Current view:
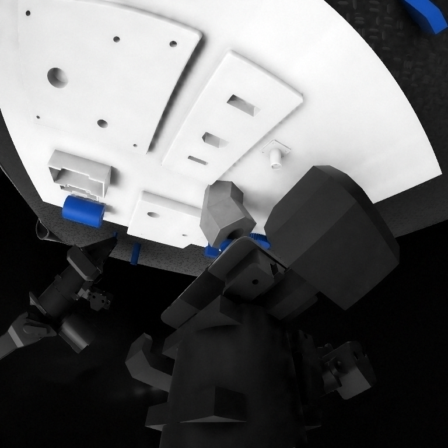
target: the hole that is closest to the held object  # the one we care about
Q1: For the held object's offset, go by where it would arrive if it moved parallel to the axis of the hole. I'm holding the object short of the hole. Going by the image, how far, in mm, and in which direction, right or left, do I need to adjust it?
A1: 10 mm, right
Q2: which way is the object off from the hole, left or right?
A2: left
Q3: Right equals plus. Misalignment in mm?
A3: -10 mm
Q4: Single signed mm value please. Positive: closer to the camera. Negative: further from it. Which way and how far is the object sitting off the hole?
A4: 5
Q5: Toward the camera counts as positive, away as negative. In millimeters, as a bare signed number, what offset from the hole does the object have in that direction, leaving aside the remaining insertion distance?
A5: 5
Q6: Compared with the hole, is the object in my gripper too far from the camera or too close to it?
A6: It's too close to the camera.
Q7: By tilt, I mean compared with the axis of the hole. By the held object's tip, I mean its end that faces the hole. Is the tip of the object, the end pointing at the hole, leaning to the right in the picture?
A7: Yes
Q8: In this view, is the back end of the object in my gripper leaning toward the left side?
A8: Yes
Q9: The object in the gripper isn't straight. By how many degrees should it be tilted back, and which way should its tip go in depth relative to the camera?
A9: 15°, tip toward the camera
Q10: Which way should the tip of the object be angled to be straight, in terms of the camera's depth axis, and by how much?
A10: Toward the camera, 15°
